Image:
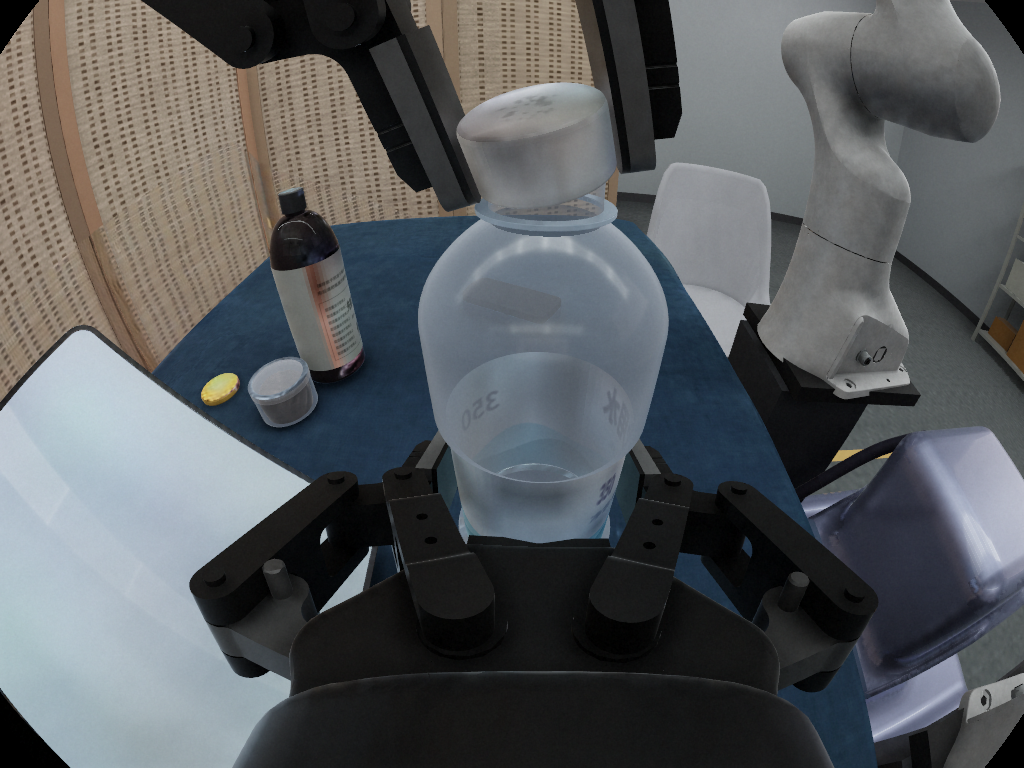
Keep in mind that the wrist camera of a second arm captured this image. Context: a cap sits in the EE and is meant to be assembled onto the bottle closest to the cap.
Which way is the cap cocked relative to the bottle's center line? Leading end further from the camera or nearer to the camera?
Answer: further
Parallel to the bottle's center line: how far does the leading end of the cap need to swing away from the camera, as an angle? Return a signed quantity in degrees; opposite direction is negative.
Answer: -19
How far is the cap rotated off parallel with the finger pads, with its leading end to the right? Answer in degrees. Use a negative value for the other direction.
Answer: 0
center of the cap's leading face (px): [545, 169]
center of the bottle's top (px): [546, 203]
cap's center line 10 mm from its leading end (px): [534, 128]
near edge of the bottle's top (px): [545, 225]
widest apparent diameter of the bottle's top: 143 px
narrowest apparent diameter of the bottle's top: 37 px
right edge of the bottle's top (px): [617, 207]
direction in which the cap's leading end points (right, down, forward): [0.26, 0.52, 0.81]
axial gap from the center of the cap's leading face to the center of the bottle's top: 8 mm
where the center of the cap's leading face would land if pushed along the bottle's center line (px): [545, 203]
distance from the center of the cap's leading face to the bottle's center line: 0 mm
